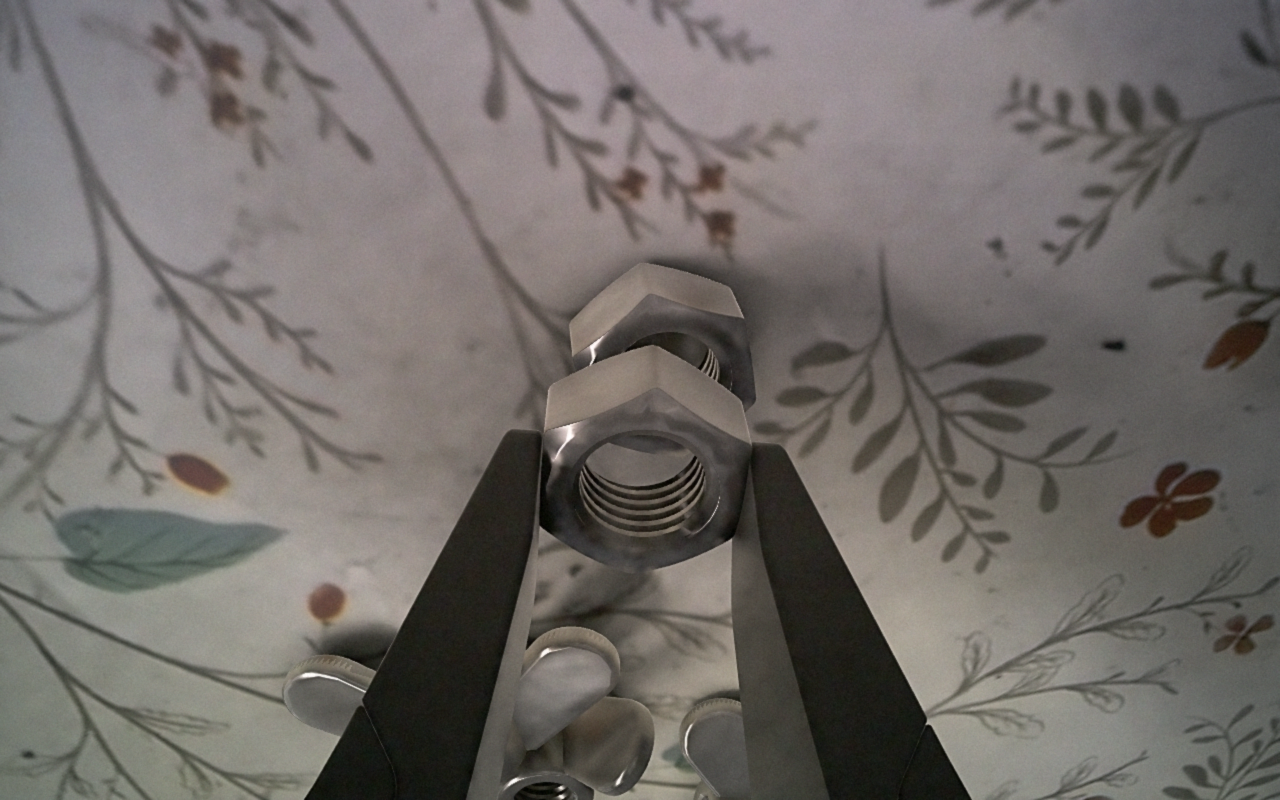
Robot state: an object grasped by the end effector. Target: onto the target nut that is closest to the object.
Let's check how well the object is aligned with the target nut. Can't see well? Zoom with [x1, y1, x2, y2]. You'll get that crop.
[430, 200, 850, 620]
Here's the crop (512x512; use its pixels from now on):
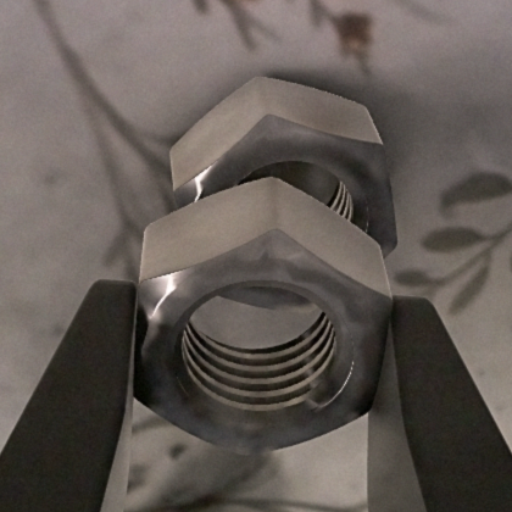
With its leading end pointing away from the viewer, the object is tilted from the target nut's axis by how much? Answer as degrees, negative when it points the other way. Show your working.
If it were straight, the object would be seen about 35° from end-on
It's seen about 34° from end-on
Its back end leans 35 - 34 = 1° toward the viewer, so its leading end points away from the viewer
So: 1
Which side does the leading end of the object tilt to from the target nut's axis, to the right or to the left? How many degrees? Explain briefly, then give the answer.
Leading end at (256, 284)
10 mm back along its center line: (259, 344)
If it were straight, that would be at (268, 345)
The difference has a component of 8.4 px to the left
At about 10.75 px/mm, that's 8.4 / 10.75 = 0.8 mm
Its back end leans asin(0.8 / 10) = 5° that way, so its leading end points to the right
So: 5° right
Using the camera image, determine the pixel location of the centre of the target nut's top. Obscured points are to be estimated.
(290, 225)
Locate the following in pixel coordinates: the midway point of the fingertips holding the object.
(247, 313)
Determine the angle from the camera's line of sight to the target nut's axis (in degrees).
33
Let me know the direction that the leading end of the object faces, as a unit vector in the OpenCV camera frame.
[-0.03, -0.53, 0.85]
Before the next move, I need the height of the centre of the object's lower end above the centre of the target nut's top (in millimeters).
10.1
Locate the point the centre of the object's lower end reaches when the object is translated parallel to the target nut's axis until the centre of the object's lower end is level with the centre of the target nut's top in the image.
(245, 231)
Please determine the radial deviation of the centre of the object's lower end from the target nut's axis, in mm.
4.9
